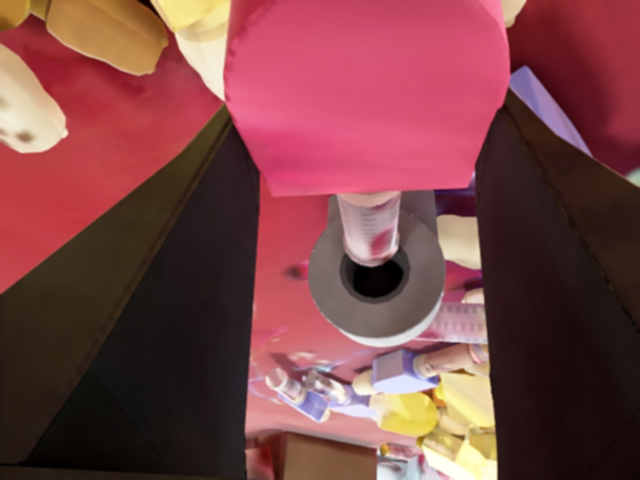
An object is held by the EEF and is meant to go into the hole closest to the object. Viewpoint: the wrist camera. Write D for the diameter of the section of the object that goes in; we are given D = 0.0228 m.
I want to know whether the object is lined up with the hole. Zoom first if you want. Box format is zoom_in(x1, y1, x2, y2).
zoom_in(250, 110, 480, 340)
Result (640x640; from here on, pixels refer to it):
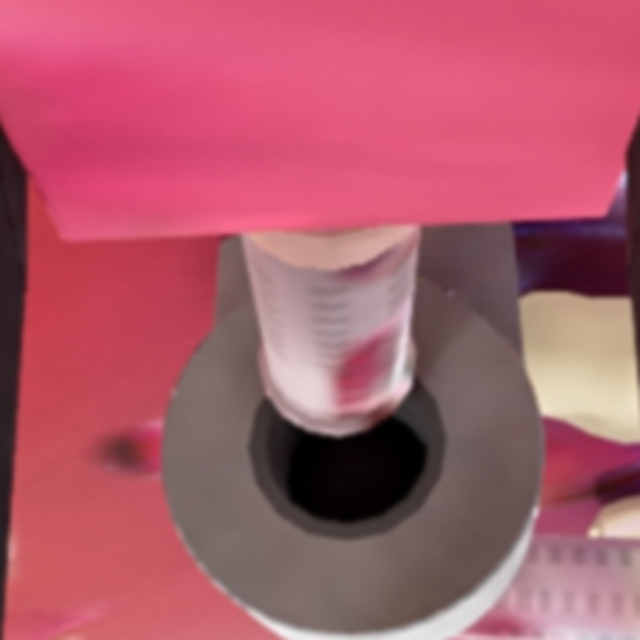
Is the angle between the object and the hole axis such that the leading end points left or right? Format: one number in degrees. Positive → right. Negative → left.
-5
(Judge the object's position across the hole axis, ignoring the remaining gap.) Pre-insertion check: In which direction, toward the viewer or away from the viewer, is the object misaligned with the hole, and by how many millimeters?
Away from the viewer, 12 mm
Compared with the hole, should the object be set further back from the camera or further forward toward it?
Further forward
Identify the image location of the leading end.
(336, 363)
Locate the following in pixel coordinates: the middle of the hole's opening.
(345, 442)
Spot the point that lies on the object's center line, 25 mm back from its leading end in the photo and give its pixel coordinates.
(333, 300)
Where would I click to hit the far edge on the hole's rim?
(319, 370)
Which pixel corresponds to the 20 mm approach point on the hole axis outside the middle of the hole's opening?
(330, 403)
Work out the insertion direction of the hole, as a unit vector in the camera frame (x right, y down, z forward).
[0.22, 0.33, 0.92]
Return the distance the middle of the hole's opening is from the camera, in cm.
18.2 cm
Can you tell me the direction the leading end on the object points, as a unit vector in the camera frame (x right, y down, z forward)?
[0.13, 0.34, 0.93]
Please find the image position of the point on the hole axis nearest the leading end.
(344, 438)
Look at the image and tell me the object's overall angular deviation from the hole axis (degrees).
5°
